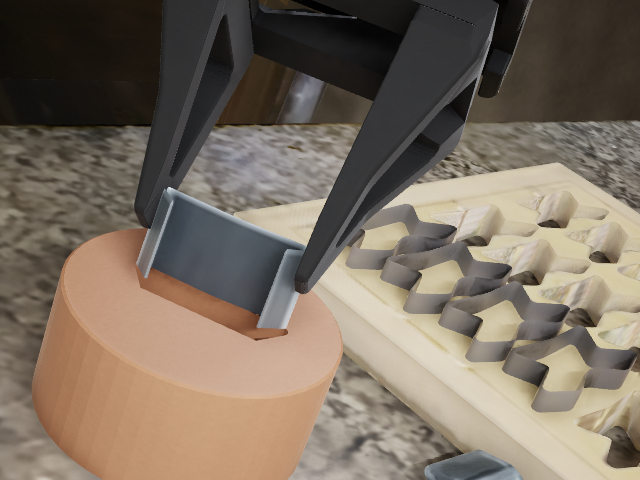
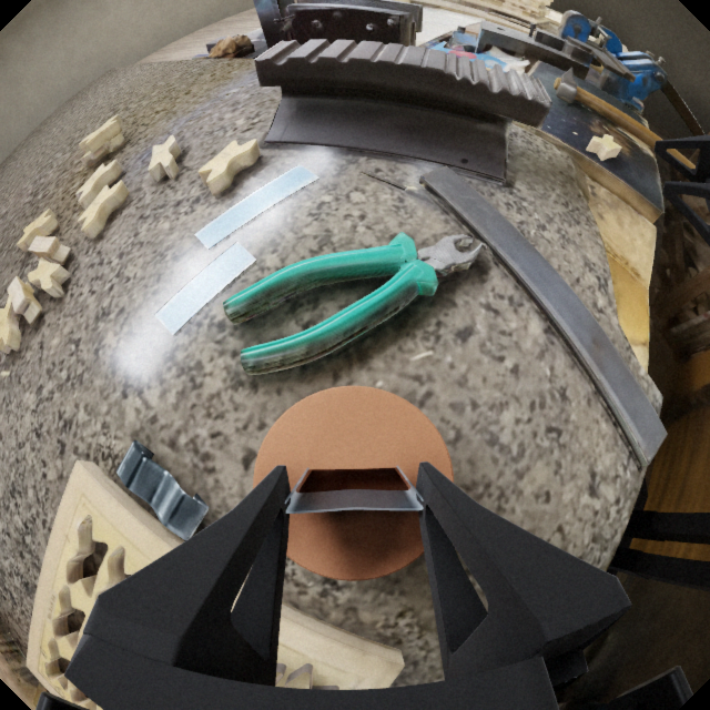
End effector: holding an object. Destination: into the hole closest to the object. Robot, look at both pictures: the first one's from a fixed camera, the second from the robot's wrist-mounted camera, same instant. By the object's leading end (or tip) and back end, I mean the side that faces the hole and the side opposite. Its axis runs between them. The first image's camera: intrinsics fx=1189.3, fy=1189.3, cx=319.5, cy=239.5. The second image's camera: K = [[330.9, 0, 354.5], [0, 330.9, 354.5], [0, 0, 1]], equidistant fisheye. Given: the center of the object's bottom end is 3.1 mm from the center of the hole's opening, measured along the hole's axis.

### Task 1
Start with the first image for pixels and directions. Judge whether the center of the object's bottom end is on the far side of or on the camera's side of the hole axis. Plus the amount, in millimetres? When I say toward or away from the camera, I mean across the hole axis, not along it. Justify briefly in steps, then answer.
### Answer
Leading end at (207, 297), hole at (206, 304)
Gap along the axis ≈ 3.1 mm
Pushed straight in, it lands at (203, 307)
Its miss has a component of 3.2 px towards the camera
Scale that way ≈ 1.84 px/mm
Offset = 3.2 / 1.84 = 1.7 mm
=> camera's side, 1.7 mm

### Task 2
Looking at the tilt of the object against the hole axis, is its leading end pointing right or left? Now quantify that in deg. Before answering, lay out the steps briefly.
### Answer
Leading end at (207, 297)
20 mm back along its center line: (230, 233)
If it were straight, that would be at (227, 237)
The difference has a component of 1.9 px right
At about 3.67 px/mm, that's 1.9 / 3.67 = 0.5 mm
Its back end leans asin(0.5 / 20) = 1° that way, so its leading end points left
=> left, 1°

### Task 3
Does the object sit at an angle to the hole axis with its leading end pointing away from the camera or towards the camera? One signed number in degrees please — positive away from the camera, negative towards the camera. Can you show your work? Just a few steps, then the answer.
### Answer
If it were straight, the object would be seen about 59° from end-on
It's seen about 71° from end-on
Its back end leans 71 - 59 = 12° away from the camera, so its leading end points towards the camera
=> -12

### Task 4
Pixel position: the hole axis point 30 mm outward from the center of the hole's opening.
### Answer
(236, 214)

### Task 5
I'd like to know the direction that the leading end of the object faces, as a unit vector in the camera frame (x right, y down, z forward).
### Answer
[-0.35, 0.90, 0.25]

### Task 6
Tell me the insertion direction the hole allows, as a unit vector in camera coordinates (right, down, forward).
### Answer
[-0.32, 0.84, 0.44]

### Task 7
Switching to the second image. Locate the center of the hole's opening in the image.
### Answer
(353, 484)

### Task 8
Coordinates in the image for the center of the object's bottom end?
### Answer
(353, 480)

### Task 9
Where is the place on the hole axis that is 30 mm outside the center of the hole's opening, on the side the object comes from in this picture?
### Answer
(352, 490)

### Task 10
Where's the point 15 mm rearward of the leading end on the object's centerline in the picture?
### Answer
(353, 491)

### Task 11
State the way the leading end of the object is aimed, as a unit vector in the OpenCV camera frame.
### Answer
[-0.02, 0.13, 0.99]

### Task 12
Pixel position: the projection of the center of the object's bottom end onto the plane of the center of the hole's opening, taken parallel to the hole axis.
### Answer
(353, 480)
